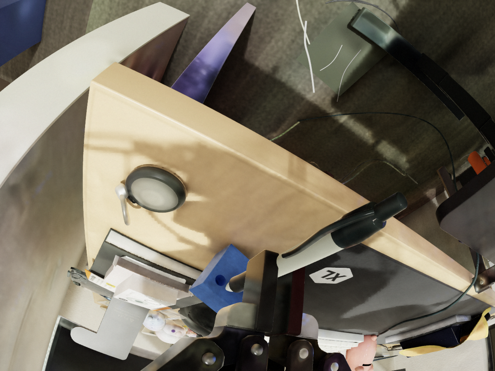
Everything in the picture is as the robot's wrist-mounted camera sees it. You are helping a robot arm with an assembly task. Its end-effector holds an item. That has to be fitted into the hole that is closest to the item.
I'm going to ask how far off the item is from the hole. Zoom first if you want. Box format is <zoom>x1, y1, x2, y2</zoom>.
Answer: <zoom>180, 240, 280, 340</zoom>
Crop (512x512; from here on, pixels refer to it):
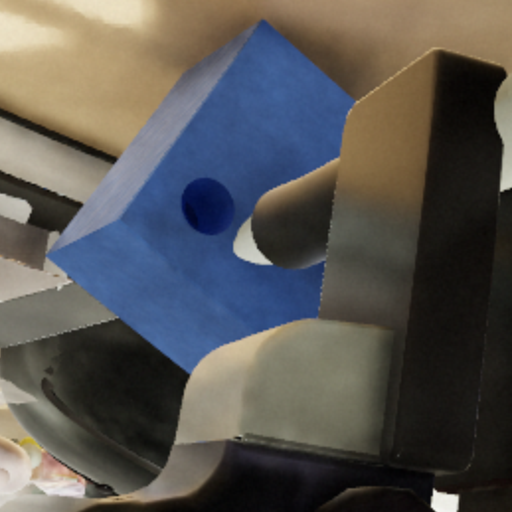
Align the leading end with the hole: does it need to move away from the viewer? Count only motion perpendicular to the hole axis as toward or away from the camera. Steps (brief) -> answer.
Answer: Leading end at [245, 246], hole at [208, 206]
Gap along the axis ≈ 3.2 mm
Pushed straight in, it lands at [234, 251]
Its miss has a component of 4.4 px away from the viewer
Scale that way ≈ 5.89 px/mm
Offset = 4.4 / 5.89 = 0.7 mm
Answer: No
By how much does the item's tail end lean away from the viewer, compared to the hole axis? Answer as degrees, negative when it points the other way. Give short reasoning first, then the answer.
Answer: Leading end at [245, 246]
50 mm back along its center line: [401, 180]
If it were straight, that would be at [462, 153]
The difference has a component of 62.3 px toward the viewer
At about 6.85 px/mm, that's 62.3 / 6.85 = 9.1 mm
Its tail end leans asin(9.1 / 50) = 10° that way, so its leading end points away from the viewer
Answer: -10
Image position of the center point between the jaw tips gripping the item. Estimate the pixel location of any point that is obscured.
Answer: [487, 111]
